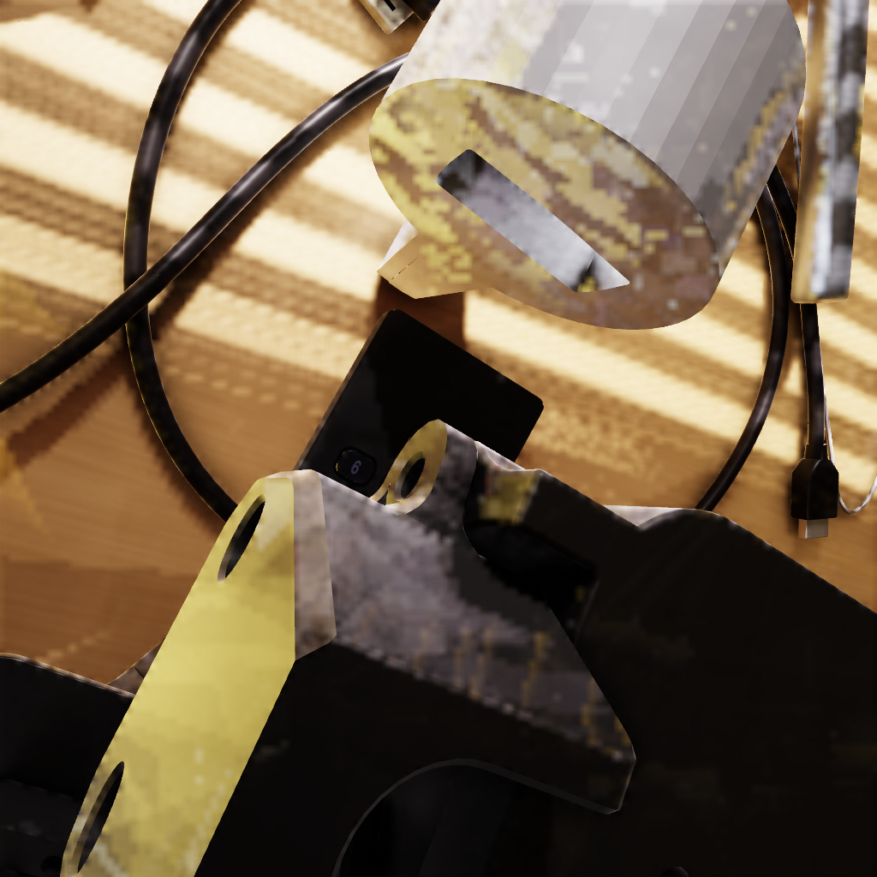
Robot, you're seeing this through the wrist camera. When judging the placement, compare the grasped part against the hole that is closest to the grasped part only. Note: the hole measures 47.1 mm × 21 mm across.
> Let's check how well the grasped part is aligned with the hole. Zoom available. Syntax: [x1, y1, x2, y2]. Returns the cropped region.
[280, 10, 750, 480]
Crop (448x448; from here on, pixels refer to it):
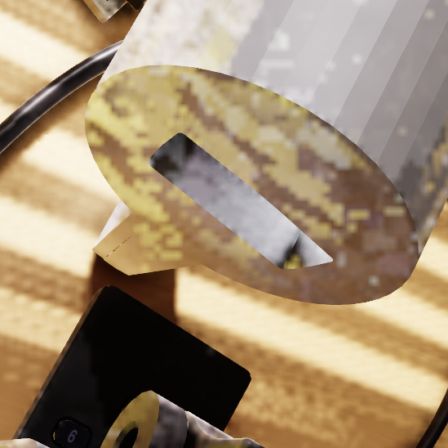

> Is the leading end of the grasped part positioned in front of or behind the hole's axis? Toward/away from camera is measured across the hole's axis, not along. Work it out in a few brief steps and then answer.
Leading end at [174, 330], hole at [239, 209]
Gap along the axis ≈ 28.3 mm
Pushed straight in, it lands at [223, 237]
Its miss has a component of 31.9 px away from the viewer
Scale that way ≈ 1.85 px/mm
Offset = 31.9 / 1.85 = 17.2 mm
Final answer: Behind

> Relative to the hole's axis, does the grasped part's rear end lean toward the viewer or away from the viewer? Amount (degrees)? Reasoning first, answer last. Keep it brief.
Leading end at [174, 330]
10 mm back along its center line: [155, 364]
If it were straight, that would be at [156, 364]
The difference has a component of 0.7 px away from the viewer
At about 0.85 px/mm, that's 0.7 / 0.85 = 0.8 mm
Its rear end leans asin(0.8 / 10) = 5° that way, so its leading end points toward the viewer
Final answer: Away, 5°

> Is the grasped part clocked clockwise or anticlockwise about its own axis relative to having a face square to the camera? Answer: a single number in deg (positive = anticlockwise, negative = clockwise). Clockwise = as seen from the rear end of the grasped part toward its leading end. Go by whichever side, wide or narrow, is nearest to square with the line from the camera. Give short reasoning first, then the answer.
Across its leading end, its midline runs from [101, 284] to [241, 373]
Square to the camera, that would run from [99, 288] to [248, 372]
So it's rolled about 15° clockwise
Final answer: -15

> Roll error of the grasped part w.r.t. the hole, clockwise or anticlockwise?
Anticlockwise

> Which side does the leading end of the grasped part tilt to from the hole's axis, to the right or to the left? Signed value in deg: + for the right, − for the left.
+1

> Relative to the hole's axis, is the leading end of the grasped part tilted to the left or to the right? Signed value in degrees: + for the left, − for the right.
-1

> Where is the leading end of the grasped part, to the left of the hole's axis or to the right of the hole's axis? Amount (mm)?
Left, 0.3 mm

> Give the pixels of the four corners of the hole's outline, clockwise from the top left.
[142, 159], [182, 129], [337, 260], [284, 272]

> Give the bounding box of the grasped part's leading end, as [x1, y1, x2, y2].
[101, 282, 252, 374]

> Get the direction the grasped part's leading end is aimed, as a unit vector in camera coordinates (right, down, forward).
[0.48, -0.87, 0.07]
